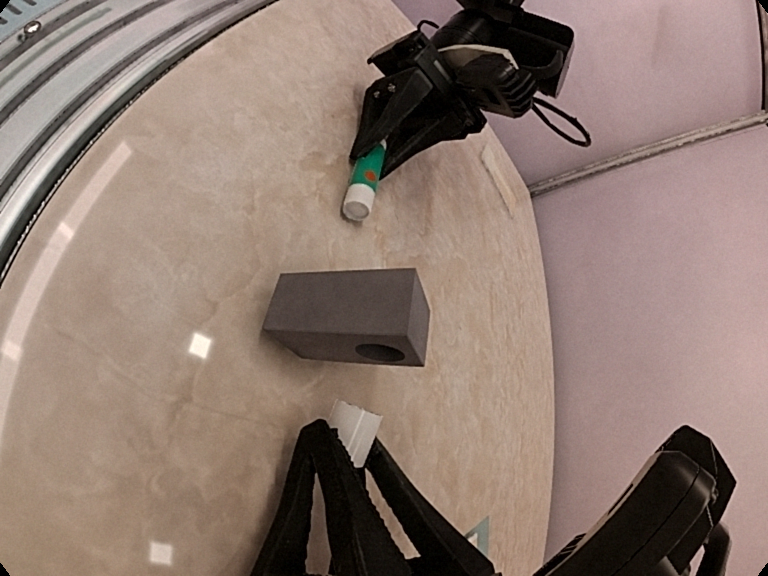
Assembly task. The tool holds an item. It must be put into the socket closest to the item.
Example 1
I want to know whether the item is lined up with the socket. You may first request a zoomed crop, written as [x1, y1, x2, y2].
[280, 310, 470, 500]
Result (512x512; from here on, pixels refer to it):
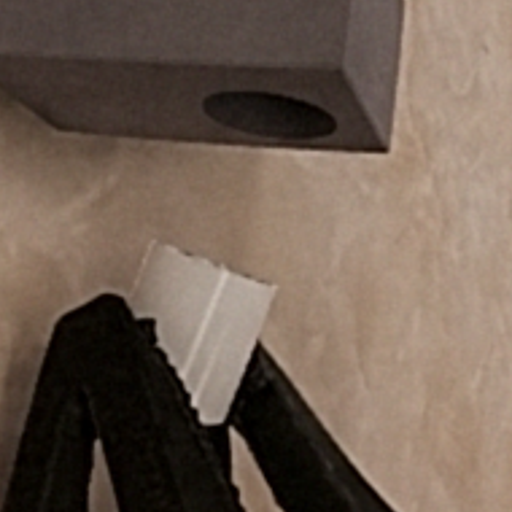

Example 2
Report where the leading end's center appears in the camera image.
[214, 264]

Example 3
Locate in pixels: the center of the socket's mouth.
[269, 116]

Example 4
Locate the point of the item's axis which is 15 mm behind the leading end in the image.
[177, 357]

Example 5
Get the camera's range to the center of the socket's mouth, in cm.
13.4 cm

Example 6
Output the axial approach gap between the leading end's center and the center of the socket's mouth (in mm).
23.5 mm

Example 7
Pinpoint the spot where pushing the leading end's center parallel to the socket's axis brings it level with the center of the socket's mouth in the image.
[241, 115]

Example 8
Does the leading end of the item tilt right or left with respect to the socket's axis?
right

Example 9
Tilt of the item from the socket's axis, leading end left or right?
right

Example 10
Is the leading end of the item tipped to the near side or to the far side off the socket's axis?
near side

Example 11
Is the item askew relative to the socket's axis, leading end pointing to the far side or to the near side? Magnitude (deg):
near side, 10.1°
